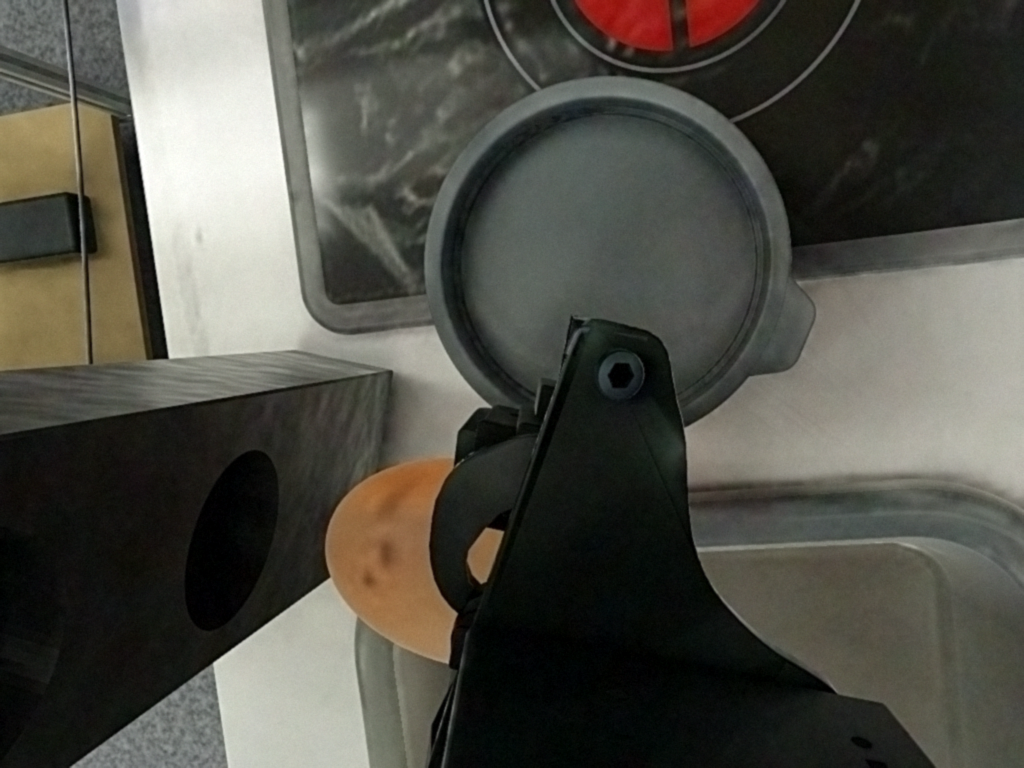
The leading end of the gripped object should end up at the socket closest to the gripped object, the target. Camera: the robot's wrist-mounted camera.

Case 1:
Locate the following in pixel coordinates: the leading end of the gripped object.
(328, 529)
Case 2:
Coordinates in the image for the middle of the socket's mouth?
(236, 539)
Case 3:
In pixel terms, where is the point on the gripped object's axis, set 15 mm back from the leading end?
(409, 547)
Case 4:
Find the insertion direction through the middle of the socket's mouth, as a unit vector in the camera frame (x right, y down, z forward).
[-0.96, -0.20, 0.18]
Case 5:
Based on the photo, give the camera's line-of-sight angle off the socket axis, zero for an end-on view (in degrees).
64 deg
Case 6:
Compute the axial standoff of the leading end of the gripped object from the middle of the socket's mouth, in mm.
16.5 mm
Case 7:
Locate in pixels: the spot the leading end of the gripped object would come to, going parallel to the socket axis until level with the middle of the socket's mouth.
(245, 509)
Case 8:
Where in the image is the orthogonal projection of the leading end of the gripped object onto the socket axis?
(319, 560)
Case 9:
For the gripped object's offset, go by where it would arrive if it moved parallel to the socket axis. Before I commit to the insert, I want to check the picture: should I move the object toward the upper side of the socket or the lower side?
Move it toward the lower side in the picture.
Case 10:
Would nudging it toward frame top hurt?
Yes
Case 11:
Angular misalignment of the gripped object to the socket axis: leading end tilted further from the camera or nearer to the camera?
Nearer
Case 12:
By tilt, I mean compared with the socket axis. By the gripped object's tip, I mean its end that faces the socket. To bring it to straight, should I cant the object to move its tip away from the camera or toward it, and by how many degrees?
Tip away from the camera, 13°
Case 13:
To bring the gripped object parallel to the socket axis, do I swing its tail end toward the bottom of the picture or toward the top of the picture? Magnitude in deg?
Down, 2 deg
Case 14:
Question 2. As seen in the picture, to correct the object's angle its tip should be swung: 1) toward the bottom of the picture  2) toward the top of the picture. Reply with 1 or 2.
2
